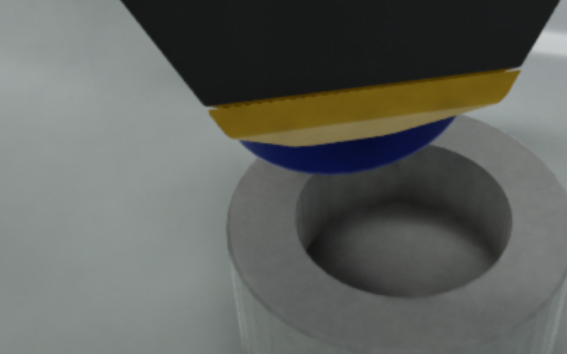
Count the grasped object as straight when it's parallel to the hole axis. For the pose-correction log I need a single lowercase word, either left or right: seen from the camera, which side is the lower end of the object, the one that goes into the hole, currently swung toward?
right

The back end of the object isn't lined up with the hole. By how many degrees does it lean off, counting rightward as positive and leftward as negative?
-8°

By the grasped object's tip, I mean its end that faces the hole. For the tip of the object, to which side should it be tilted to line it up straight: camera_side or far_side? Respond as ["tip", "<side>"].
["tip", "camera_side"]

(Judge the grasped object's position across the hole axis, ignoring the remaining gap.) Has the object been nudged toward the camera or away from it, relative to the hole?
Toward it

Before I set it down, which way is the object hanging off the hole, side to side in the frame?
Left

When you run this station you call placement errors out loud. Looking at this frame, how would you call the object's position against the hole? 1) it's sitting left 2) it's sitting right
1
